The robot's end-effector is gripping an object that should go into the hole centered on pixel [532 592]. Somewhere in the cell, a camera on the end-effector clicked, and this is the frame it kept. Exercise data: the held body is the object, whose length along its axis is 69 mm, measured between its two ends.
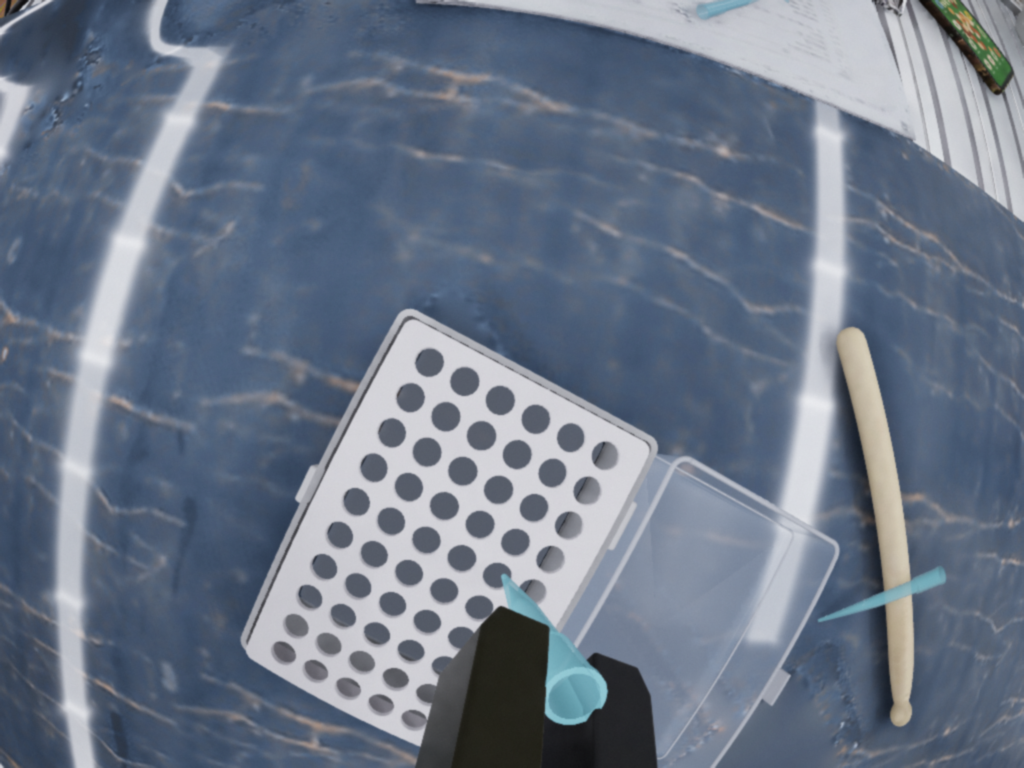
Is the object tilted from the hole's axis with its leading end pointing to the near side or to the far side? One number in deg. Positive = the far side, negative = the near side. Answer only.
+1
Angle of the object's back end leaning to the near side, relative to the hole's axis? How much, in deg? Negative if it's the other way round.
+1
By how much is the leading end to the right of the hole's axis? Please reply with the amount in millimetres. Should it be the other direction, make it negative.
-6.0
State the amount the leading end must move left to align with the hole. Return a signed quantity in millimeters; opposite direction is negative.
-6.0
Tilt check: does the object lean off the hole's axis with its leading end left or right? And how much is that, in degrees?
5° left
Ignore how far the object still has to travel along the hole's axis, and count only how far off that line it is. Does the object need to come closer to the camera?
No.
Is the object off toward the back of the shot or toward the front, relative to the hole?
Toward the front
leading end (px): (504, 576)
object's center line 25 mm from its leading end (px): (520, 604)
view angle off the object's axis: 16°
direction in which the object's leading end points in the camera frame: [-0.15, 0.12, 0.98]
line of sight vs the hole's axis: 20°
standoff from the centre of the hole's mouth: 1.6 mm
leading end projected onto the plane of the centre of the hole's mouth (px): (503, 574)
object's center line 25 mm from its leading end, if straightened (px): (510, 609)
